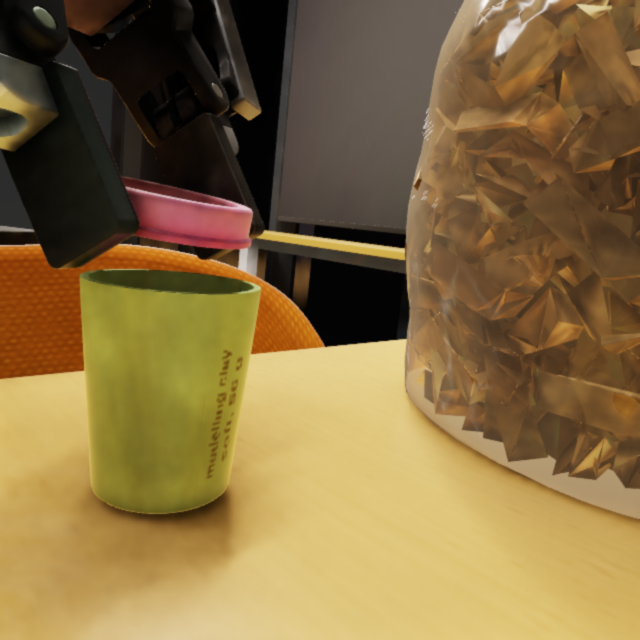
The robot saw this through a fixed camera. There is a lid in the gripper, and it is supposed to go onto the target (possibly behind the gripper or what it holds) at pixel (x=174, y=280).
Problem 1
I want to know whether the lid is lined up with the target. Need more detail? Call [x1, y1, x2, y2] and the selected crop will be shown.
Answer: [0, 70, 350, 420]
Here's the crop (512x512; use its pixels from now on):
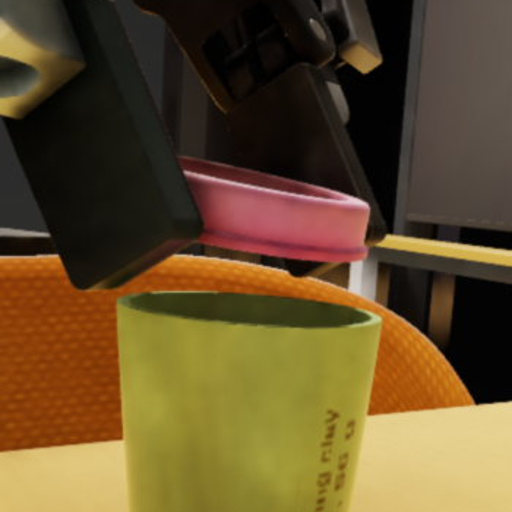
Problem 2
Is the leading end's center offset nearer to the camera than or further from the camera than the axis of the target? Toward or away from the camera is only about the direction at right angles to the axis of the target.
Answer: Further
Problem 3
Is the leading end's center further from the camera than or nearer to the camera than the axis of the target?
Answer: Further
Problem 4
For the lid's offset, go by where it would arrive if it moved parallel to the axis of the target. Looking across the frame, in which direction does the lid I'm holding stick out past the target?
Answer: To the left.
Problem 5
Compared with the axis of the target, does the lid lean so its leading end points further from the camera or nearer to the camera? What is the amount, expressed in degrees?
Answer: 5° further
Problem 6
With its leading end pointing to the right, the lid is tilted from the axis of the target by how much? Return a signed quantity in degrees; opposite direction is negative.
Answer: -6
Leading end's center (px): [229, 228]
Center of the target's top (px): [254, 307]
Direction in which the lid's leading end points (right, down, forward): [-0.22, 0.95, 0.22]
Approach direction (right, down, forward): [-0.10, 0.98, 0.17]
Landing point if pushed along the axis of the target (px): [225, 302]
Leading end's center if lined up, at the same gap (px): [259, 232]
